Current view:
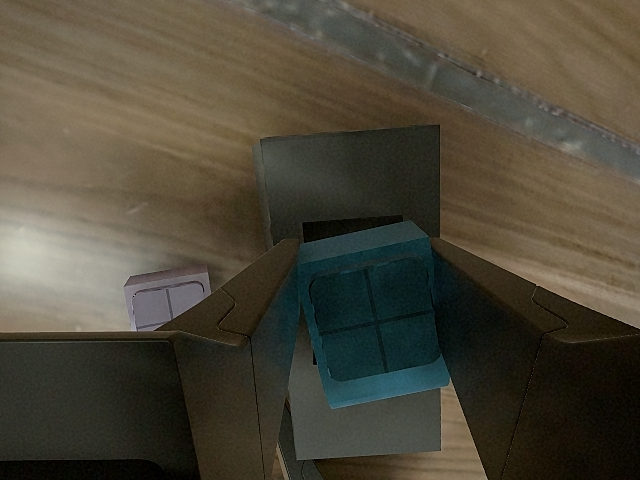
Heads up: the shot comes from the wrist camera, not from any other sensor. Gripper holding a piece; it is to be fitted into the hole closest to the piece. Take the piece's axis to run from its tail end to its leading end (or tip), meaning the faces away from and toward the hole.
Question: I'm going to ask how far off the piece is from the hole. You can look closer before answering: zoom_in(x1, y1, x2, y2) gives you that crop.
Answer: zoom_in(150, 100, 530, 480)
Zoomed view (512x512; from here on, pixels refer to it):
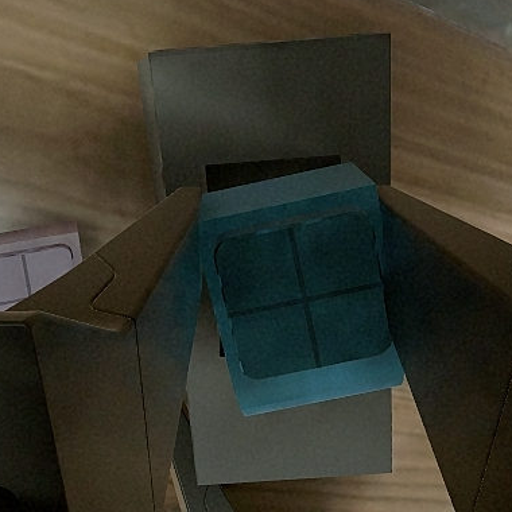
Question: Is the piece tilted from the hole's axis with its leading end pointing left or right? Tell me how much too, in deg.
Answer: 1° left
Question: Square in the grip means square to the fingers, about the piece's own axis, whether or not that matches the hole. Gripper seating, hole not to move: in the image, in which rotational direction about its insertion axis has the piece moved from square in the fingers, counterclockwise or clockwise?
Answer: Counterclockwise
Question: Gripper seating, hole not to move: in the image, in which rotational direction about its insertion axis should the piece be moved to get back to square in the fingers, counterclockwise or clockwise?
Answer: Clockwise
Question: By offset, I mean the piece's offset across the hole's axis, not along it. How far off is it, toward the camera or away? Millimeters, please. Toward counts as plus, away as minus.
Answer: +2.9 mm
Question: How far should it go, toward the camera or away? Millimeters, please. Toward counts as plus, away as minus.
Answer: -2.9 mm
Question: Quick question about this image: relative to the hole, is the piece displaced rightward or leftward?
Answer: It's displaced rightward.
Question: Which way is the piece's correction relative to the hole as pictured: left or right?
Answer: Left
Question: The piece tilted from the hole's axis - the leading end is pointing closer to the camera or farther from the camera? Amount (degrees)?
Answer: 2° farther
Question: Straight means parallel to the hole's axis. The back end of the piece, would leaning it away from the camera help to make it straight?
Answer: Yes
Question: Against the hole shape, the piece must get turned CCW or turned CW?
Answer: CW
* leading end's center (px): [296, 286]
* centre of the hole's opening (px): [282, 260]
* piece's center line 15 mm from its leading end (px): [306, 318]
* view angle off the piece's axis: 24°
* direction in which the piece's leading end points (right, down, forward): [-0.01, -0.24, 0.97]
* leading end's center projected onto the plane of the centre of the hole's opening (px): [286, 248]
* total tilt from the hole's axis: 2°
